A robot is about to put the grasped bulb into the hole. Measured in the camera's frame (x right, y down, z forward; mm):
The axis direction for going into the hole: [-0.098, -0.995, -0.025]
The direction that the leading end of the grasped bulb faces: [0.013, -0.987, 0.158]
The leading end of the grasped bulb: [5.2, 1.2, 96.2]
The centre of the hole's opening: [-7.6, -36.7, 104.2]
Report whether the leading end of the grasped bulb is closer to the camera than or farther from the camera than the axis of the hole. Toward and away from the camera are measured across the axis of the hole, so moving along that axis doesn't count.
Closer
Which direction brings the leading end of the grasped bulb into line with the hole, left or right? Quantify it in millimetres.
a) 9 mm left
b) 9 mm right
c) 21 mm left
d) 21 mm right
a
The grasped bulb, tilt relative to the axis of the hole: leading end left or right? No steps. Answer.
Right
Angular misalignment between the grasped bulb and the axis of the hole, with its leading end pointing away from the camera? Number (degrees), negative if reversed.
11
